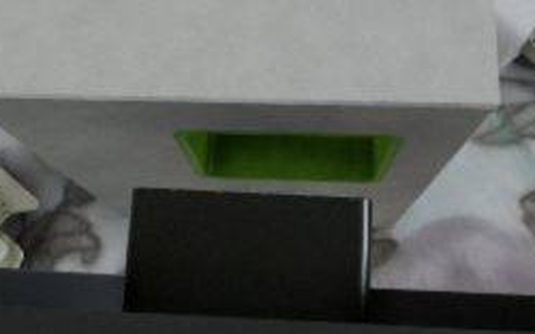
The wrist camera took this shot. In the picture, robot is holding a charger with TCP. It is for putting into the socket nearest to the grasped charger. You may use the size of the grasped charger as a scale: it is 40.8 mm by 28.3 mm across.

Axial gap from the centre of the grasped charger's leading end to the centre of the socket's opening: 1.49 cm
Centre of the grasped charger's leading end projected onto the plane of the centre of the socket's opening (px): (257, 129)
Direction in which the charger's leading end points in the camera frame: [0.05, -0.99, 0.14]
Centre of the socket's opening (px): (287, 159)
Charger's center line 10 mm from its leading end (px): (250, 255)
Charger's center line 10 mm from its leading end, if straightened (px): (250, 255)
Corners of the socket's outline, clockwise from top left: (183, 132), (393, 138), (372, 181), (206, 176)
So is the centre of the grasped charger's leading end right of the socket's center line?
No
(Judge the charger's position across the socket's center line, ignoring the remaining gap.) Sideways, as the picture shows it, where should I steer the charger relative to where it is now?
Further right
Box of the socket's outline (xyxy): [183, 132, 393, 181]
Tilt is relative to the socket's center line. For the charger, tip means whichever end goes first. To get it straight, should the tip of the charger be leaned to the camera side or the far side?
Lean it 6° to the far side.
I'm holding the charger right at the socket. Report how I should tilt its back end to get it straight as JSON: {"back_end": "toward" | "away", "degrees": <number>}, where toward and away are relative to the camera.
{"back_end": "toward", "degrees": 6}
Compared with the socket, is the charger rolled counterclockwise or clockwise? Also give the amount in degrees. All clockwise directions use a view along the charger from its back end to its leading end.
3° clockwise
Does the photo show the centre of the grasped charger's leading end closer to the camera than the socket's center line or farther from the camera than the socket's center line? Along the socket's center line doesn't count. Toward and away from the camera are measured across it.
Closer
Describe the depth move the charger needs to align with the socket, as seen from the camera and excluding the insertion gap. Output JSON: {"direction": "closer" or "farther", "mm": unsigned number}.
{"direction": "farther", "mm": 17.0}
